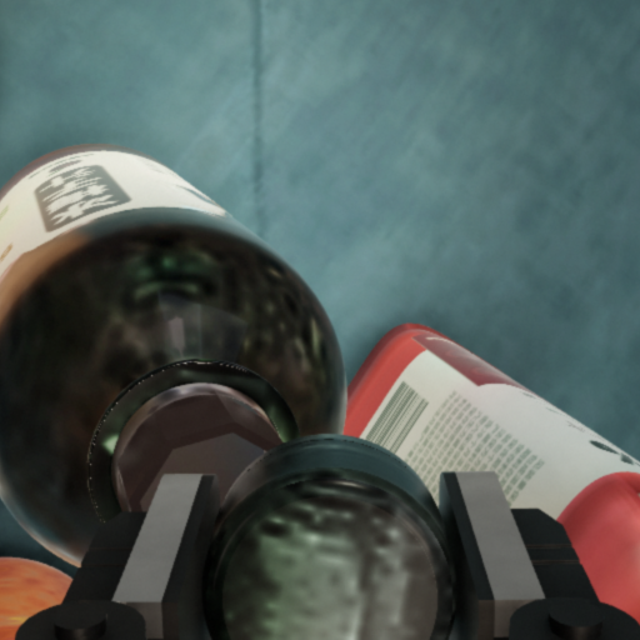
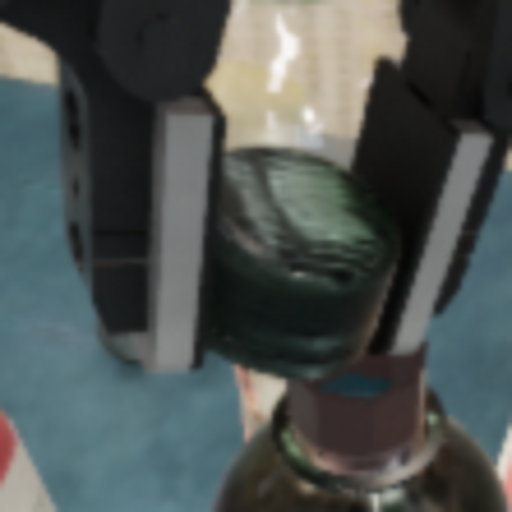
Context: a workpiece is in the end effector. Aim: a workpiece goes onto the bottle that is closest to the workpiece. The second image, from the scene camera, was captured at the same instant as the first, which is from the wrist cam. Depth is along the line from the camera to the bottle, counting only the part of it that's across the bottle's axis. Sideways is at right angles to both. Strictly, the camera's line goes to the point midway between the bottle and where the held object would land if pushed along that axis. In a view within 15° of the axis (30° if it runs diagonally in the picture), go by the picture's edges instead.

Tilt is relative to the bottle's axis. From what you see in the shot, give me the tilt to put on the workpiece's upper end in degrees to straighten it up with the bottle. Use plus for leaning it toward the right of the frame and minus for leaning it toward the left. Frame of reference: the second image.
-16°

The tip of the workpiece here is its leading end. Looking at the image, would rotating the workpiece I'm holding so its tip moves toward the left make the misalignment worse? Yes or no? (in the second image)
Yes

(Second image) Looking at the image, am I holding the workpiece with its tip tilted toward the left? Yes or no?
Yes

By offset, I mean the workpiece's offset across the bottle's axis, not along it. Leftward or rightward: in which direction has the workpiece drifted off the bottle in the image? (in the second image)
Leftward

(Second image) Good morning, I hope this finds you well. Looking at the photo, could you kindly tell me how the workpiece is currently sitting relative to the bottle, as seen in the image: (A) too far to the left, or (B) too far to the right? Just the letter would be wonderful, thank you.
A

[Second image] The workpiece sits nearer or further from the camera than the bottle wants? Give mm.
Nearer, 2 mm.
